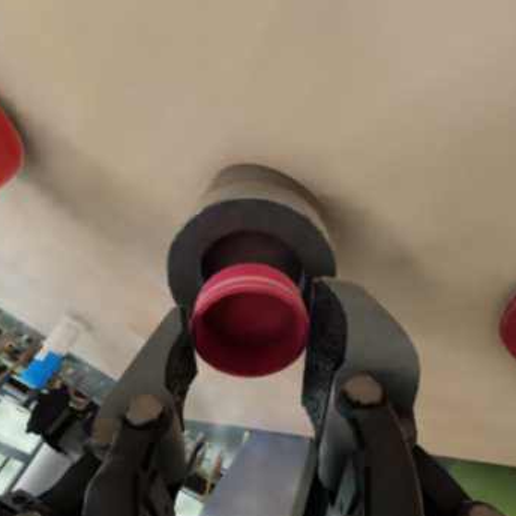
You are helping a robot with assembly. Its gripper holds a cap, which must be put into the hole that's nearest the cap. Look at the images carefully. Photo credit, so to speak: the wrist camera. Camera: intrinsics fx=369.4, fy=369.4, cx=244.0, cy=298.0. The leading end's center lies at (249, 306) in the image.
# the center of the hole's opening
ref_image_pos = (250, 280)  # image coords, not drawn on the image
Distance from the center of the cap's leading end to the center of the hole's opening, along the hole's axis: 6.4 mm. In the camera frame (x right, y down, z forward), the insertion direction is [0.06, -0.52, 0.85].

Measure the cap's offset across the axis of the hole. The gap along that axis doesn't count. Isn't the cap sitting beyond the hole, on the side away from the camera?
Yes

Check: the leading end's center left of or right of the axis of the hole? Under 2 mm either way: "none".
none

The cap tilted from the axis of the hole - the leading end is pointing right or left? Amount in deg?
Left, 3.8°

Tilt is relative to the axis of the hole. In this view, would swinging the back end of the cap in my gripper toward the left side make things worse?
No

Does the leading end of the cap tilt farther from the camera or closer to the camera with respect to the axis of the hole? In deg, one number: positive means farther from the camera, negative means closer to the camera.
-2.4
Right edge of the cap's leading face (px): (299, 309)
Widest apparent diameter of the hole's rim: 109 px
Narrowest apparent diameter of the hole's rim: 95 px
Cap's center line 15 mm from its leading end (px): (249, 331)
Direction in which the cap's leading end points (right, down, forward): [0.00, -0.56, 0.83]
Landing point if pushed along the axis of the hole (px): (250, 297)
